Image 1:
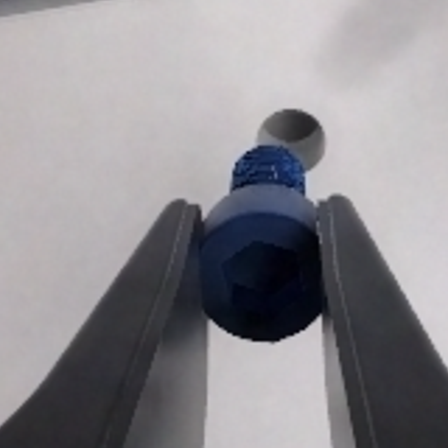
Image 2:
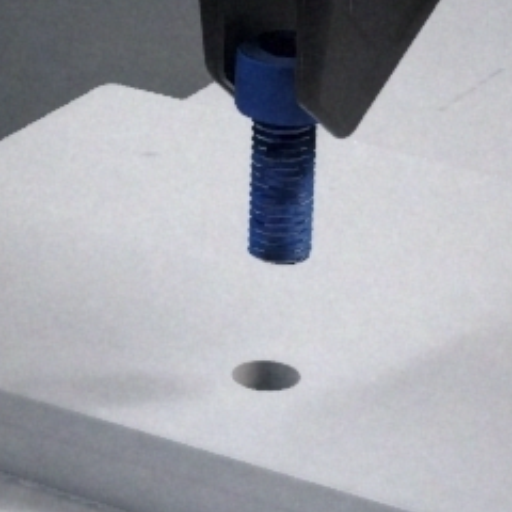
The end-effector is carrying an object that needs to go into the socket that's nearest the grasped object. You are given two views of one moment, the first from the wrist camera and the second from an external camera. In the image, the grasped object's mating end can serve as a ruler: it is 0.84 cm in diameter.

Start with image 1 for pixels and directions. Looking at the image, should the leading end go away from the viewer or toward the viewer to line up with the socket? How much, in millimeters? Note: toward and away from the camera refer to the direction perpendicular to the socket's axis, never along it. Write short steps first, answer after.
Image 1: leading end at (268,177), socket at (291,142)
Image 2: leading end at (279,252), socket at (266,375)
Let g be the gap along the axis, d the offset away from image 1's camera, and s the offset to the right in image 1
s ≈ -2.8 mm
In image 1 it looks 3.9 mm out along the axis: 0.32 g + 0.95 d + 0.03 s = 3.9
In image 2 it looks 15.8 mm out along the axis: 0.9 g + 0.35 d + 0.27 s = 15.8
Solving: g = 19.3 mm, d = -2.3 mm
Answer: 2.3 mm away
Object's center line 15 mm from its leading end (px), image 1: (264,226)
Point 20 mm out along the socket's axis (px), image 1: (292,198)
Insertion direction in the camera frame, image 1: [-0.02, -0.23, 0.97]
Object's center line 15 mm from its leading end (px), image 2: (285,145)
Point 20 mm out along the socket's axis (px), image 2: (273,236)
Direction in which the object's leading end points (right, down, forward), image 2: [-0.04, 0.90, 0.44]
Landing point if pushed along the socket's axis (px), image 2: (272,386)
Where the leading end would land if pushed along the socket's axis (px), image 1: (269,126)
